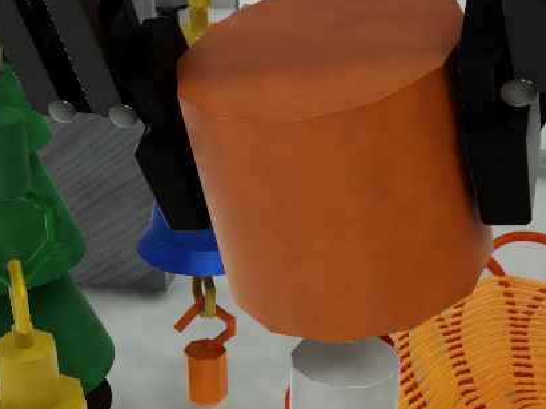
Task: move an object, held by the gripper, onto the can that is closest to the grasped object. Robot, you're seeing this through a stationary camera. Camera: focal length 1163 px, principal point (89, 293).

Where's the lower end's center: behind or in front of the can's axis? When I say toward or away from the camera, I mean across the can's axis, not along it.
Behind
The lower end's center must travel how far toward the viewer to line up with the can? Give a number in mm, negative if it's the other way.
3.3
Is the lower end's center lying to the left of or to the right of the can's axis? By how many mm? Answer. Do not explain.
Right, 1.3 mm
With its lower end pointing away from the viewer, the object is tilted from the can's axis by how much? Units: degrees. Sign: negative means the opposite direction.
9
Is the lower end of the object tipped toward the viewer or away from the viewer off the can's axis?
Away
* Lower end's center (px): (356, 258)
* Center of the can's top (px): (344, 357)
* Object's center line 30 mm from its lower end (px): (326, 101)
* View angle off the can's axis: 58°
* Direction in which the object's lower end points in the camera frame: [0.28, 0.78, 0.56]
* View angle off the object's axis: 54°
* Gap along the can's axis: 17.4 mm
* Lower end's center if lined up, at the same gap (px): (348, 268)
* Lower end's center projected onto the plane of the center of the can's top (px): (352, 347)
